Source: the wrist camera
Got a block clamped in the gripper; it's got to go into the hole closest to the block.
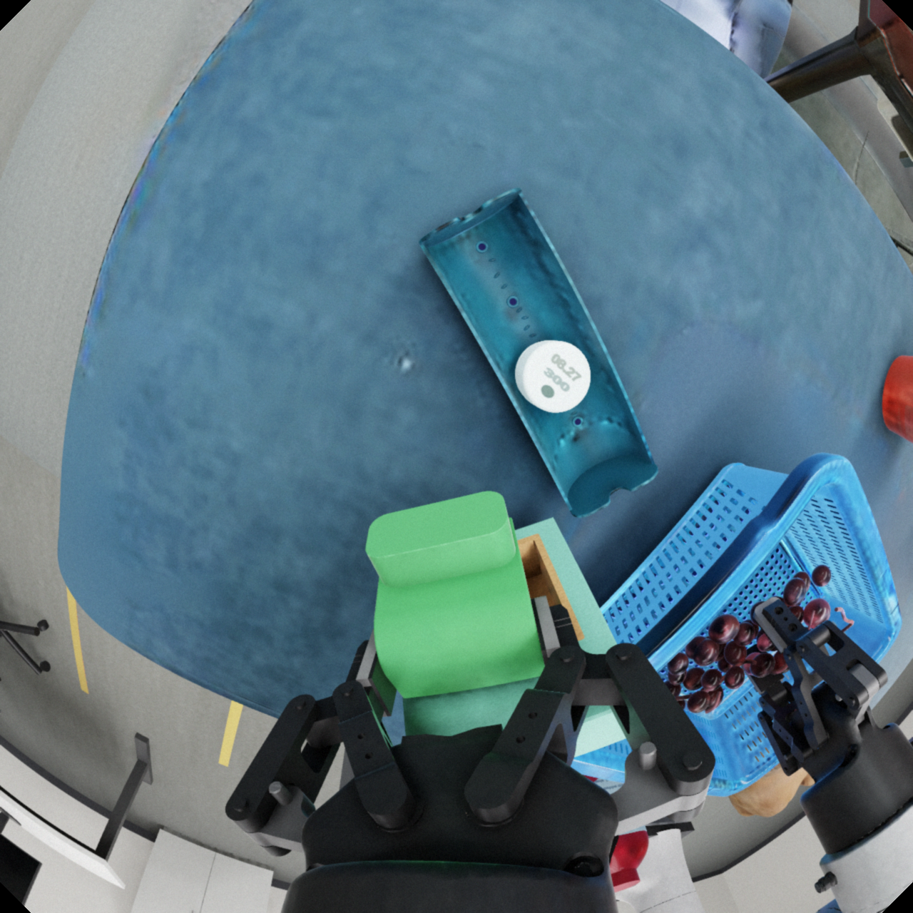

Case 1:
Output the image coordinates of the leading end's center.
(468, 631)

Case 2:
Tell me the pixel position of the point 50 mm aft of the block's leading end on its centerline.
(439, 560)

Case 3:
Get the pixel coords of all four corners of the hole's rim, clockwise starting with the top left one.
(419, 576), (533, 539), (574, 634), (431, 677)

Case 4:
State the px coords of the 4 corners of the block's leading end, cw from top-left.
(407, 593), (523, 569), (546, 674), (403, 698)

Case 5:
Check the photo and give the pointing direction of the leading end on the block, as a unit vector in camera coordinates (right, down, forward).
[0.25, 0.82, 0.51]

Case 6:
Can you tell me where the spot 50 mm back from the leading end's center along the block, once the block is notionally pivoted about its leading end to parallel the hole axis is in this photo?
(435, 561)

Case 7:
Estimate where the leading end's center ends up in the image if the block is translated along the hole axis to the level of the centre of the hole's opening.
(471, 637)

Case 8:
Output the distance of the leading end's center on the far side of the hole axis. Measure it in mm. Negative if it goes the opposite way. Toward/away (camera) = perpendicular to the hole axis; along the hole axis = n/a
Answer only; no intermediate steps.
-16

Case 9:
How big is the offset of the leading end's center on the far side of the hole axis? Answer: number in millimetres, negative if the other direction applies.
-16

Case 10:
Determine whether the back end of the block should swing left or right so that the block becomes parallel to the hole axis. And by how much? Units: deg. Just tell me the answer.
left, 2 degrees

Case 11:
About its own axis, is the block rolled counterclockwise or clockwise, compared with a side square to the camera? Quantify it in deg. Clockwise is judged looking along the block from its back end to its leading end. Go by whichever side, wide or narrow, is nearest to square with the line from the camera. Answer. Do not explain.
clockwise, 15 degrees

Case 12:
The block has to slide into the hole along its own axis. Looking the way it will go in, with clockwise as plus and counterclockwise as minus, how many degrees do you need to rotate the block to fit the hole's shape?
-6°

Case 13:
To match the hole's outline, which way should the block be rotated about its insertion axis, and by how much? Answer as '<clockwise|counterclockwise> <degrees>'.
counterclockwise 6

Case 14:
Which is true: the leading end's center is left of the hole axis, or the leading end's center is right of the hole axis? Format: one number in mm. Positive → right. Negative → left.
-14
